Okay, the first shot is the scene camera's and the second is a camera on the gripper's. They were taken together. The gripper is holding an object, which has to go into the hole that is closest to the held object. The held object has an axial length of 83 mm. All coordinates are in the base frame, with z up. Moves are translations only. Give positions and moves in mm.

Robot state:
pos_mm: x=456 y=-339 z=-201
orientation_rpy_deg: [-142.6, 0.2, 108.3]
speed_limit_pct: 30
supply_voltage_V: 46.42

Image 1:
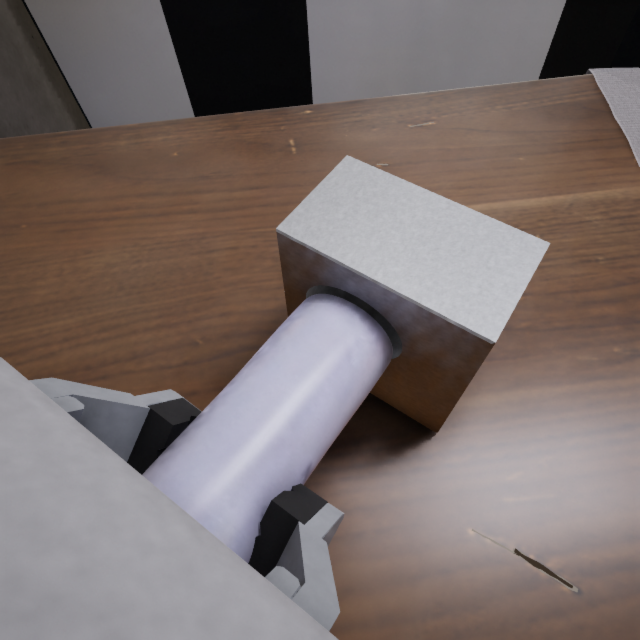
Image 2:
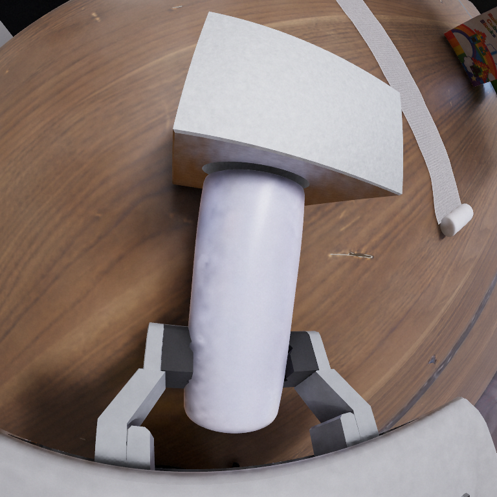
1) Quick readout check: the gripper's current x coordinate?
456
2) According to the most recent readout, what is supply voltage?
46.42 V
